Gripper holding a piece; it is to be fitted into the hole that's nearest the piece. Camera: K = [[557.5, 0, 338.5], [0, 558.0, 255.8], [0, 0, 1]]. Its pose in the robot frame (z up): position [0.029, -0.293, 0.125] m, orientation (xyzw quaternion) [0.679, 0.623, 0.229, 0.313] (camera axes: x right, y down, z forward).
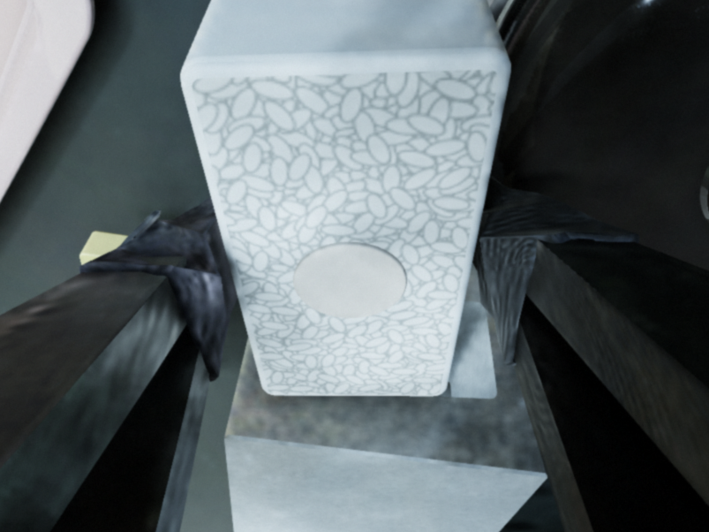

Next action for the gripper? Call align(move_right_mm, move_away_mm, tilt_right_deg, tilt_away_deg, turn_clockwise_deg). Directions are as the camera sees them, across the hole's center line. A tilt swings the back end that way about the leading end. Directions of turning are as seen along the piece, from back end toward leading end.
align(10.4, 14.8, 8, 3, 3)

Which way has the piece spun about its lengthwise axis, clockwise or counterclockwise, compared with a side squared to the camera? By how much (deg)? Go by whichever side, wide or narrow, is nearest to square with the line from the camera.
2 degrees clockwise

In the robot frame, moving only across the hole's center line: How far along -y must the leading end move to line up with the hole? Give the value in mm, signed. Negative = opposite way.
-12.7

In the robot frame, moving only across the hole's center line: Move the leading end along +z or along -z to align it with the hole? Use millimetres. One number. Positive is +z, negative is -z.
-12.6

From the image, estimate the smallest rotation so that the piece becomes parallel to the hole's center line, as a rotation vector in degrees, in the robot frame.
[0, -2, -8]

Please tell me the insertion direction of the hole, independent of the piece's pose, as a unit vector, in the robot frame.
[0.98, -0.22, 0.00]

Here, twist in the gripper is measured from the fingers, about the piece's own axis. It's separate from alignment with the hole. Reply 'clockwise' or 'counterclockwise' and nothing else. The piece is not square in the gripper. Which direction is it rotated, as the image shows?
clockwise

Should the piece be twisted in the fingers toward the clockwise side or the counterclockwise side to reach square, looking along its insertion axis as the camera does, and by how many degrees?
the counterclockwise side, 2 degrees

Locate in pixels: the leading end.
(355, 349)

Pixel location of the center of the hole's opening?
(406, 338)

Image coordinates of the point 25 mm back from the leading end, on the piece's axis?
(351, 270)

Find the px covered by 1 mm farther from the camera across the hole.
3.3

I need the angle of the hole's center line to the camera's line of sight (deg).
38

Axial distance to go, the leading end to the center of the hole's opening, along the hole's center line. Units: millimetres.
11.0 mm

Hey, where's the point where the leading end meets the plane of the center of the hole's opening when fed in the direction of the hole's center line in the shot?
(349, 377)

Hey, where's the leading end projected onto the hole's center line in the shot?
(415, 310)

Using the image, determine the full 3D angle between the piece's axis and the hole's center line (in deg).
8
